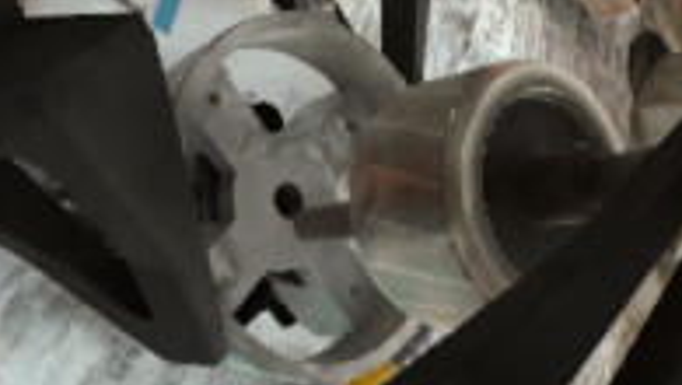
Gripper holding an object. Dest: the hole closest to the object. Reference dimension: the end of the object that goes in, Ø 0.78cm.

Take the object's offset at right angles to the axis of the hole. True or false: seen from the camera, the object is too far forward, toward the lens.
True
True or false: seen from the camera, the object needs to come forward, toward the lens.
False
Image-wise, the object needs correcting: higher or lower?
Higher
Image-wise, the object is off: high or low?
Low
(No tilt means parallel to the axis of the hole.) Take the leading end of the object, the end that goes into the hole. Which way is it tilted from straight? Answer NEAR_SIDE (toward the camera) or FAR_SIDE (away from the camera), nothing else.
FAR_SIDE
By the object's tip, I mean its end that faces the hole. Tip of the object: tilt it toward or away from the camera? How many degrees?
Toward, 8°
